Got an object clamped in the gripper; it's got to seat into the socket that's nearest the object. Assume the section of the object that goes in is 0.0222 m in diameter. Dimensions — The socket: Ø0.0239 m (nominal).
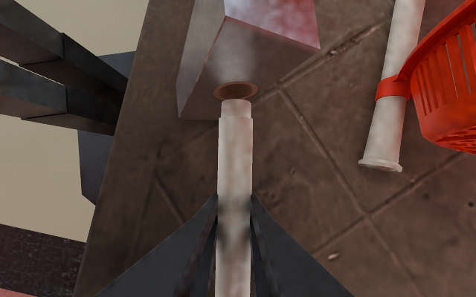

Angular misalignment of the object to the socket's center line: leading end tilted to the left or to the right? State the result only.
Right
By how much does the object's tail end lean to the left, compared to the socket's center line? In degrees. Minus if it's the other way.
7
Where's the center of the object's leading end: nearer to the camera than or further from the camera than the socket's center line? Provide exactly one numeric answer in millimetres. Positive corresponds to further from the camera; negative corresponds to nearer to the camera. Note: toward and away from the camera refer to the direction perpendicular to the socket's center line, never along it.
-3
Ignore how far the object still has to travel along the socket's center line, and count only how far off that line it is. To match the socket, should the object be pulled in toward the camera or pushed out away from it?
Pushed out
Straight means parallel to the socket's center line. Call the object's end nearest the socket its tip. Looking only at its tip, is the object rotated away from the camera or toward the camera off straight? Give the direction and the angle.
Toward the camera, 6°
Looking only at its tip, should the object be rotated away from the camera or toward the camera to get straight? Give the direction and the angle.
Away from the camera, 6°
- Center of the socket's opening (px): (235, 92)
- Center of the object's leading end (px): (236, 102)
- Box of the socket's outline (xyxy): [217, 83, 253, 99]
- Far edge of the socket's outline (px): (236, 99)
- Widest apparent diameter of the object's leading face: 29 px
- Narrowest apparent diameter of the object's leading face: 7 px
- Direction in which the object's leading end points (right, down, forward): [0.02, -1.00, -0.05]
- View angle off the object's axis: 77°
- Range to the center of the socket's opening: 11.2 cm
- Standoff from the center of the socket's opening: 8 mm
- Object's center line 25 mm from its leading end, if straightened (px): (240, 140)
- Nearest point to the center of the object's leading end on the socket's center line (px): (236, 104)
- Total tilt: 10°
